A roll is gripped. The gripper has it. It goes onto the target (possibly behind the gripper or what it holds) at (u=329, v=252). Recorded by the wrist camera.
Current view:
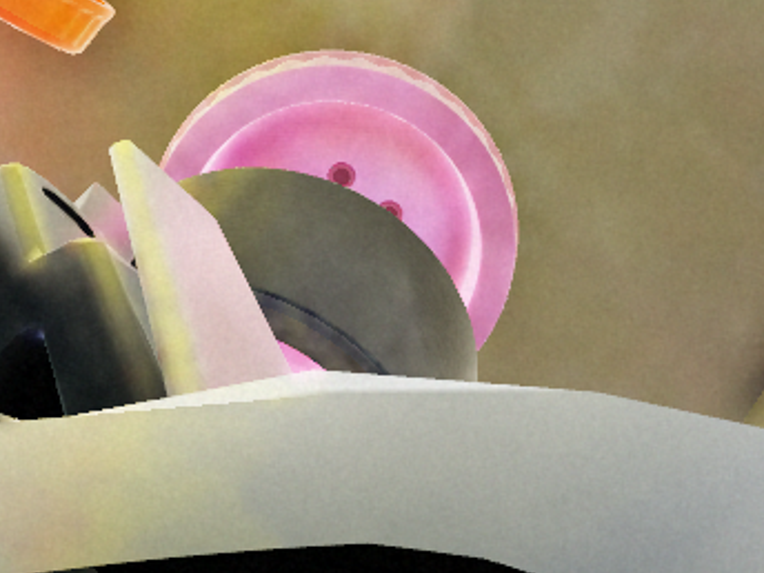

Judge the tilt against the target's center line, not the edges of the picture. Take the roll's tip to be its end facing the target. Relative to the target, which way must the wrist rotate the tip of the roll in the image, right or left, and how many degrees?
Left, 9.0 degrees

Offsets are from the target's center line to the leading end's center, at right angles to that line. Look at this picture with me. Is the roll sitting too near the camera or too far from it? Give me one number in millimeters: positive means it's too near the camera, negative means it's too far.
-3.0 mm

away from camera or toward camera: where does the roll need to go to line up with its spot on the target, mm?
toward camera, 3.0 mm

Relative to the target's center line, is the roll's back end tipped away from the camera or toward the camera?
away

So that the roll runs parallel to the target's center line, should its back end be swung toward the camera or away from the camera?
toward
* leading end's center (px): (276, 350)
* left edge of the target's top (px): (146, 222)
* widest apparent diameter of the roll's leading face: 404 px
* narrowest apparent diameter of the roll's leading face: 334 px
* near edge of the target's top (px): (359, 68)
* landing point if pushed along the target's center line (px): (293, 268)
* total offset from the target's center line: 5.4 mm
